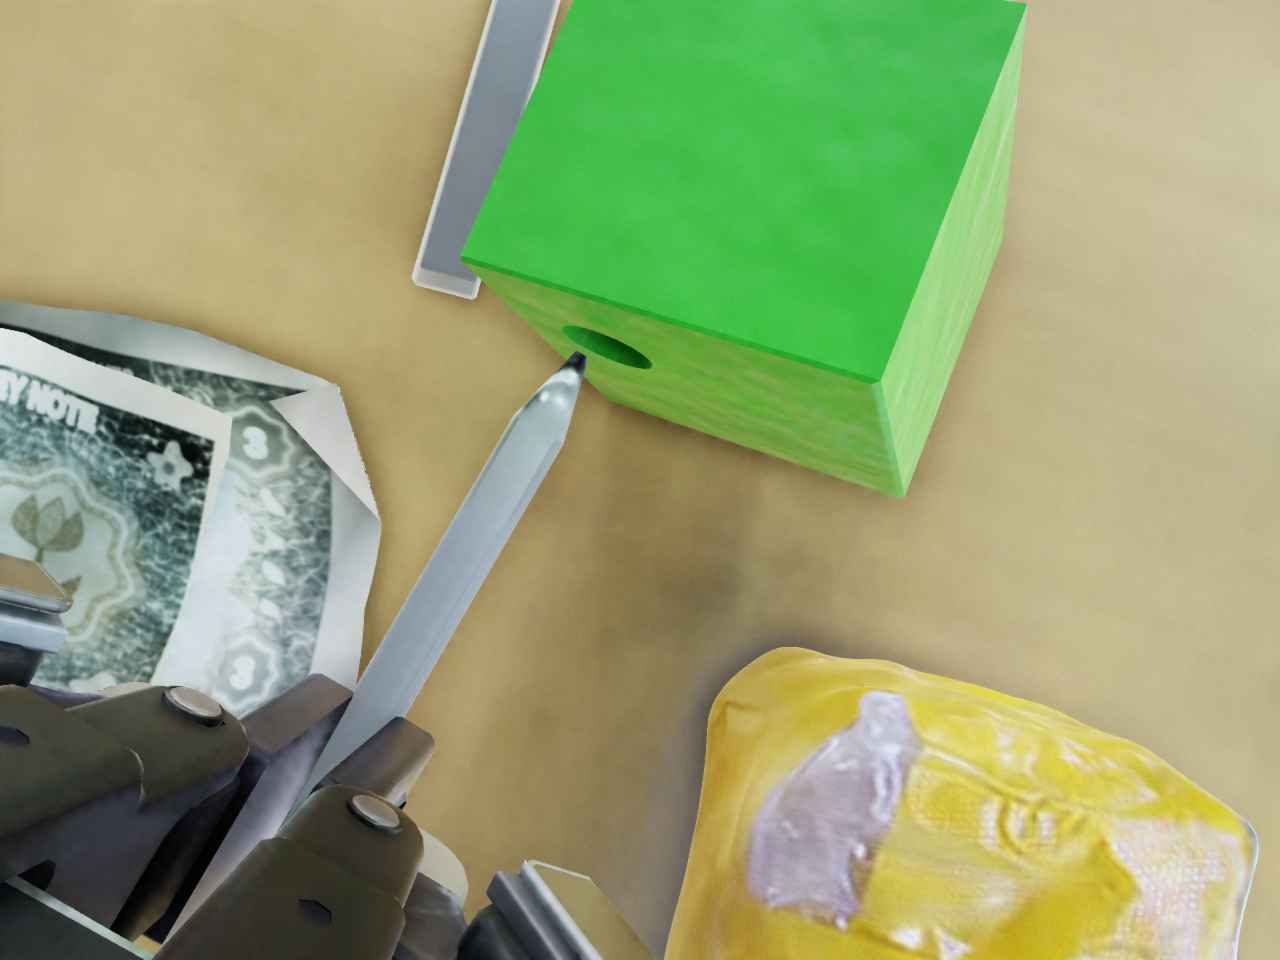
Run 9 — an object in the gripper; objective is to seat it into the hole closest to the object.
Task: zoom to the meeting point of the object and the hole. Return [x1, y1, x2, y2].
[310, 300, 700, 690]
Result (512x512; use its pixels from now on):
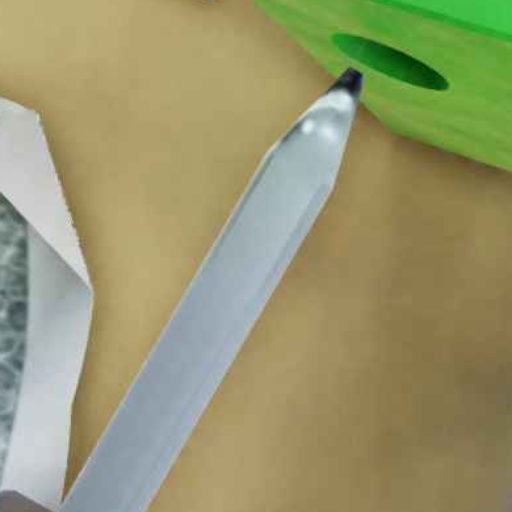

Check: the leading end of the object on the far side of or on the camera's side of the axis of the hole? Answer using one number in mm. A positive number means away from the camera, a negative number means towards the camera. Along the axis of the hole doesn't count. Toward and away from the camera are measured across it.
-2

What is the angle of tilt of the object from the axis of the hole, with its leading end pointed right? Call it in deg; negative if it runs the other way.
+7

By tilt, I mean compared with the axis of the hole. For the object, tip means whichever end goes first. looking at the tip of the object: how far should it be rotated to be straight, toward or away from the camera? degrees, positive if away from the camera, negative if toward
+5°

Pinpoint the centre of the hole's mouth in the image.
(389, 62)

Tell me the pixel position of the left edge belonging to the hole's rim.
(329, 36)

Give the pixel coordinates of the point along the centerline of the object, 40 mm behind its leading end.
(166, 405)

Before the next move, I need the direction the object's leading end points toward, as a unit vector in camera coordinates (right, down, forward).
[0.49, -0.87, 0.03]

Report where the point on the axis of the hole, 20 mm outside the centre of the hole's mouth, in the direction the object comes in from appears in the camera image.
(317, 234)

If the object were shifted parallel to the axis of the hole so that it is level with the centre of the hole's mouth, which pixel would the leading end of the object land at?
(367, 47)
